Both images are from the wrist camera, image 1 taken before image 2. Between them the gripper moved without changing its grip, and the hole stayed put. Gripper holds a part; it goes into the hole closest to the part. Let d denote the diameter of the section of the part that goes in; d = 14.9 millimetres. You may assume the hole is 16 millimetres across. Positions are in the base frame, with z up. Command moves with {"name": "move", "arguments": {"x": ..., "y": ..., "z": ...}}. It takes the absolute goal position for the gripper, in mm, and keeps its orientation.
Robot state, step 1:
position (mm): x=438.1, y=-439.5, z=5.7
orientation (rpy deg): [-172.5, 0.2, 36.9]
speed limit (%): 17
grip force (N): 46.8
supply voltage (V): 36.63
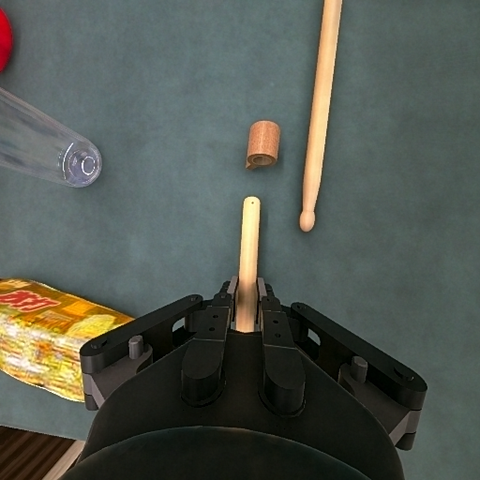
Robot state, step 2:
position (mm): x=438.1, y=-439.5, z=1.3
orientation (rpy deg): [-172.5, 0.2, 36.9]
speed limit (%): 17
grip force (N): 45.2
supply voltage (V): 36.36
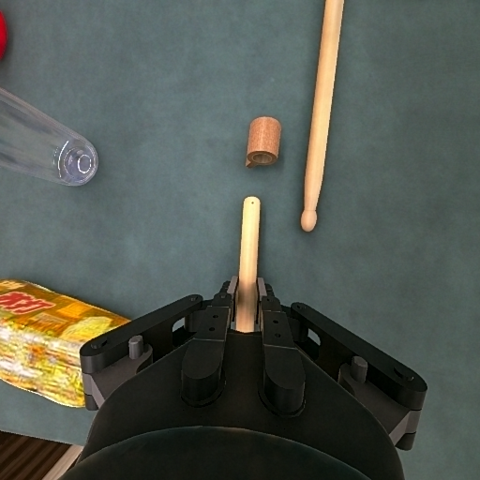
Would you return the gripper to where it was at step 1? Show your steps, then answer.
Now at x=438.1, y=-439.5, z=1.3
Move by x=0.0, y=0.0, z=4.4
x: 438.1 + 0.0 = 438.1
y: -439.5 + 0.0 = -439.5
z: 1.3 + 4.4 = 5.7
Final answer: {"name": "move", "arguments": {"x": 438.1, "y": -439.5, "z": 5.7}}
